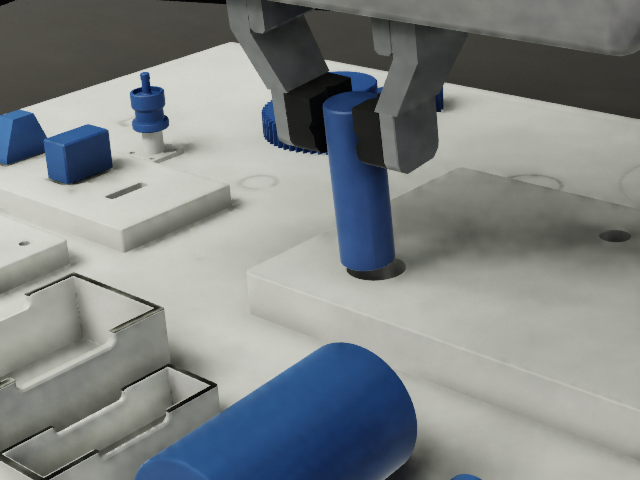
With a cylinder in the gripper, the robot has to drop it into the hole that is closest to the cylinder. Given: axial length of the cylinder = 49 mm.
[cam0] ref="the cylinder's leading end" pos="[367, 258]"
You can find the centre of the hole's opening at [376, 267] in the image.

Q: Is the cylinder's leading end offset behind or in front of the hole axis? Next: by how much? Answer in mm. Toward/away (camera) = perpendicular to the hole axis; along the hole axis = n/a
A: 2 mm in front
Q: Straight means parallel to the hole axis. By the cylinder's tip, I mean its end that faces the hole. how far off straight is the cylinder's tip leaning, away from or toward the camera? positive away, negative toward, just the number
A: +4°
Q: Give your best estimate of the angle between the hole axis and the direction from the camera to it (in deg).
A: 65
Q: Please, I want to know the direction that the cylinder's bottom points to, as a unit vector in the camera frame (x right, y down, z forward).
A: [0.11, 0.88, 0.46]
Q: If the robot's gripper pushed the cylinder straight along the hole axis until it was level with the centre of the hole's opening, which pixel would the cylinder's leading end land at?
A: [368, 269]
